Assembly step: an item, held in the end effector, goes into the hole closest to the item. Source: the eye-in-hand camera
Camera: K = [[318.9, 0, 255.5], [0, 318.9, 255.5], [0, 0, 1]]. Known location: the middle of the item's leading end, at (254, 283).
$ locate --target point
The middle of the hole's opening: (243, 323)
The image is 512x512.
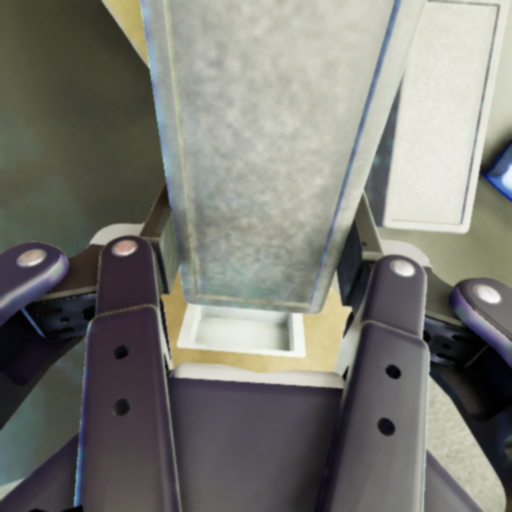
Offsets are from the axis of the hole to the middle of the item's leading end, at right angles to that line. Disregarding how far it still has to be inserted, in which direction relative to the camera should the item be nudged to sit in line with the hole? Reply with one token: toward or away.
away

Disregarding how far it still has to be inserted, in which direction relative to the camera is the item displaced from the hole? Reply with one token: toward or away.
toward

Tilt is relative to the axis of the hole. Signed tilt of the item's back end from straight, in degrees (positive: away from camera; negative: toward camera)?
-4°

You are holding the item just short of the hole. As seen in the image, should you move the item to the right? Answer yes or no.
No

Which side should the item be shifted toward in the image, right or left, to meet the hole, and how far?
Left, 4 mm

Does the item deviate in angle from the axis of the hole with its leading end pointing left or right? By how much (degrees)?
0°

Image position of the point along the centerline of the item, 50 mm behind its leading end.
(264, 174)

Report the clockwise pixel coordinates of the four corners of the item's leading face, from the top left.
(199, 255), (314, 265), (319, 316), (185, 305)

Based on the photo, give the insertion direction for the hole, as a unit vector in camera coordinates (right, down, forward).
[-0.06, 0.77, 0.64]

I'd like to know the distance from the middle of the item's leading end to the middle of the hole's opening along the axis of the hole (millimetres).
46 mm

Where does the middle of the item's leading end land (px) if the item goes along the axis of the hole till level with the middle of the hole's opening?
(249, 348)

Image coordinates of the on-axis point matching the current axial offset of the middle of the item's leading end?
(247, 259)
